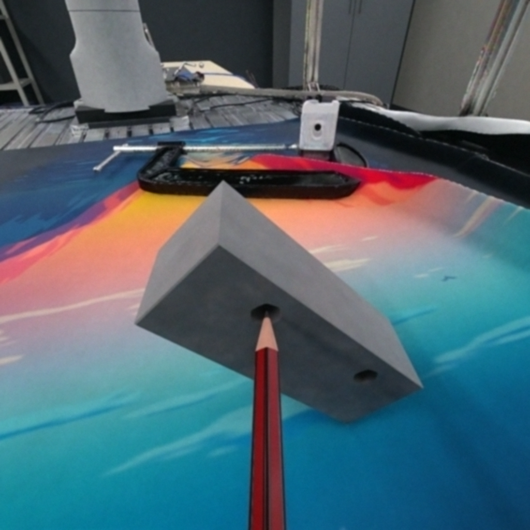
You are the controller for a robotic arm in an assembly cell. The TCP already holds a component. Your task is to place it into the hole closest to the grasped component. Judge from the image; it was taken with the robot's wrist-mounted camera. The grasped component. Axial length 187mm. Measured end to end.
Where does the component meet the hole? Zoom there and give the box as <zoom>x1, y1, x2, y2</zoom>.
<zoom>210, 250, 360, 400</zoom>
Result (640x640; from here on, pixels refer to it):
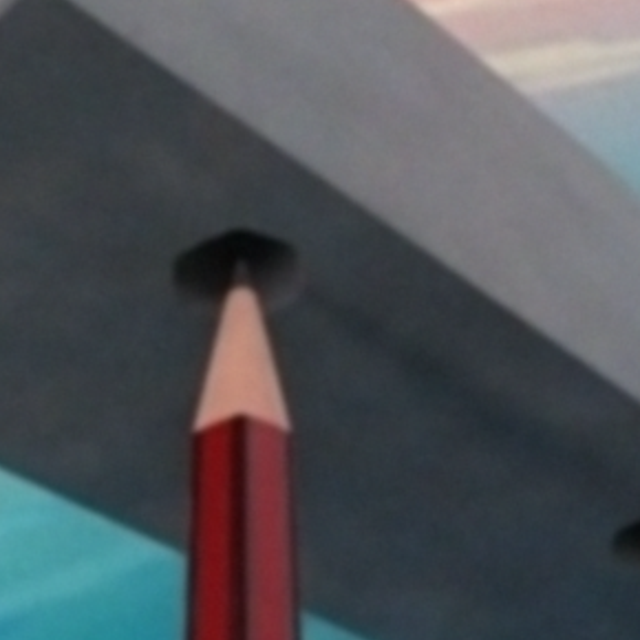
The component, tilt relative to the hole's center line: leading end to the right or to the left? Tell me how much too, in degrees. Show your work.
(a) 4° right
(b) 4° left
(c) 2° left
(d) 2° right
Leading end at x=241, y=261
30 mm back along its center line: x=242, y=598
If it were straight, that would be at x=280, y=630
The difference has a component of 34.2 px to the left
At about 16.9 px/mm, that's 34.2 / 16.9 = 2.0 mm
Its back end leans asin(2.0 / 30) = 4° that way, so its leading end points to the right
Answer: a
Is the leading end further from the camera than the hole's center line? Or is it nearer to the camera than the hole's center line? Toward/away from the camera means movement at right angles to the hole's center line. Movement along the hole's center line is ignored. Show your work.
Leading end at x=241, y=261, hole at x=238, y=278
Gap along the axis ≈ 2.1 mm
Pushed straight in, it lands at x=239, y=242
Its miss has a component of 35.5 px nearer to the camera
Scale that way ≈ 8.62 px/mm
Offset = 35.5 / 8.62 = 4.1 mm
Answer: nearer
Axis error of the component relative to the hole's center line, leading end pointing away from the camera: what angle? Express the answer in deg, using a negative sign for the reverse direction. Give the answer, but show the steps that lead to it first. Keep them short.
If it were straight, the component would be seen about 47° from end-on
It's seen about 40° from end-on
Its back end leans 47 - 40 = 7° nearer to the camera, so its leading end points further from the camera
Answer: 7
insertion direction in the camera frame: [-0.07, -0.62, 0.78]
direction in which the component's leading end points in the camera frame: [0.00, -0.53, 0.85]
